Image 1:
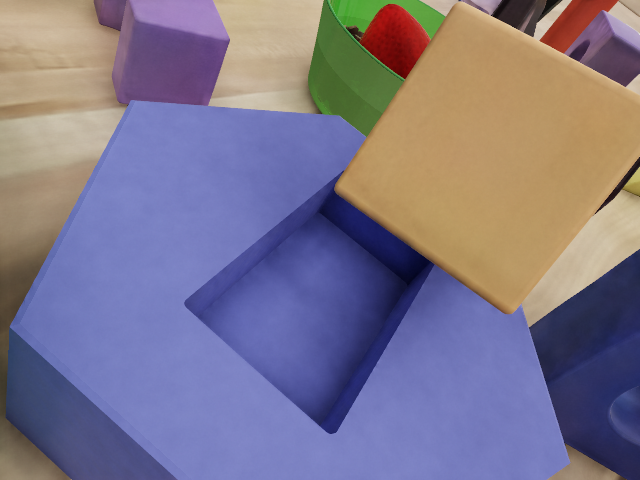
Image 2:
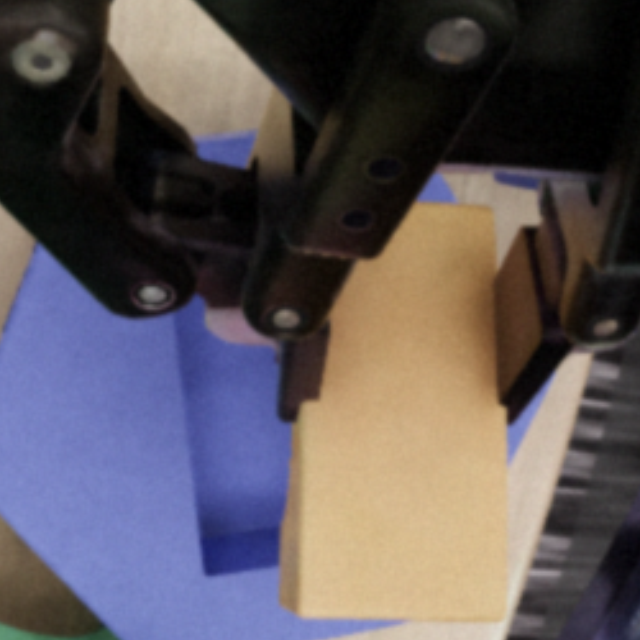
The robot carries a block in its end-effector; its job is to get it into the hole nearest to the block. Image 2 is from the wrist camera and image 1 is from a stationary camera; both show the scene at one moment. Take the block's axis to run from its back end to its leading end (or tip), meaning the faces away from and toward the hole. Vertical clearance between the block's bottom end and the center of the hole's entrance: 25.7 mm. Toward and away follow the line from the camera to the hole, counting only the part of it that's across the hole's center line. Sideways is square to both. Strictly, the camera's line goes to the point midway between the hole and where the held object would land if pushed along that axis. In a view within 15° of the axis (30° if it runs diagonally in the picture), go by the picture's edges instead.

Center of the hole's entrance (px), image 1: [340, 270]
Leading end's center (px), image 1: [443, 244]
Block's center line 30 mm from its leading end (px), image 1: [520, 138]
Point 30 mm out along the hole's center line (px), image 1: [398, 197]
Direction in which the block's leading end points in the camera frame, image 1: [-0.53, 0.82, 0.22]
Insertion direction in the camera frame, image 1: [-0.43, 0.62, 0.66]
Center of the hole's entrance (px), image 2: [273, 418]
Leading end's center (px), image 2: [367, 434]
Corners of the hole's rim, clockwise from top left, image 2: [165, 263], [348, 240], [364, 550], [204, 579]
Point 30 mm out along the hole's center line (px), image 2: [304, 464]
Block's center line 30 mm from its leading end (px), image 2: [395, 414]
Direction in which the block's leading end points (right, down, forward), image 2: [0.02, 0.14, 0.99]
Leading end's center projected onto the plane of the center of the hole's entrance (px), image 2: [334, 398]
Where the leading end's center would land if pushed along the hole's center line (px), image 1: [388, 301]
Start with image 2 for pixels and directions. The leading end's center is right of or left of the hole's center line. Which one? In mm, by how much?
Right, 15.2 mm
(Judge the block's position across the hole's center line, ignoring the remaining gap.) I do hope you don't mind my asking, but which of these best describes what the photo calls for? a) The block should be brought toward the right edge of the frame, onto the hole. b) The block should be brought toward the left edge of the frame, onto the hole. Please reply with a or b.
b
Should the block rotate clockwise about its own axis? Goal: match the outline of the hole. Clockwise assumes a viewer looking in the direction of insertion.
No
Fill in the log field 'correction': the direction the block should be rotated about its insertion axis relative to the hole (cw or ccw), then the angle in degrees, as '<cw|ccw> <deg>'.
ccw 9
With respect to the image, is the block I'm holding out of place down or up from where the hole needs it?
up
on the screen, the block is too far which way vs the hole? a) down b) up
b
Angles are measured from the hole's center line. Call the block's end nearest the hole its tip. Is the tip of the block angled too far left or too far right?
Too far right
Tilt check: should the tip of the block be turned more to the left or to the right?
left
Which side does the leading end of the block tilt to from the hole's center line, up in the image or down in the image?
Down
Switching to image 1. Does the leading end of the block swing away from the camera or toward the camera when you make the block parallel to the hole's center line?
Away
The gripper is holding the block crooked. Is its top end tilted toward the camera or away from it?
away
